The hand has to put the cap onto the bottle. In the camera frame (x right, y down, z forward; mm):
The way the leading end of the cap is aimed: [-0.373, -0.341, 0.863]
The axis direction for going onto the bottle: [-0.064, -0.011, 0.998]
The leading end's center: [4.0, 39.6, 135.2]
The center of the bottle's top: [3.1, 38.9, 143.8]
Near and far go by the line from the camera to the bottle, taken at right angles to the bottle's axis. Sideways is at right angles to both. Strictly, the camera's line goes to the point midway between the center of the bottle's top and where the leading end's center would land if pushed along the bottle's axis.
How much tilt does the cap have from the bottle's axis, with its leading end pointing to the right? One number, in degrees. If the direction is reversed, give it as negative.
-12
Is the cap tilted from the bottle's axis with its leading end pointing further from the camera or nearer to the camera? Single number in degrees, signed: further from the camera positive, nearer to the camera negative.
-25
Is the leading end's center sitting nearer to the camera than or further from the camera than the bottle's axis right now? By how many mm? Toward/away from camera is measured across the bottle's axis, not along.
Further, 0.6 mm
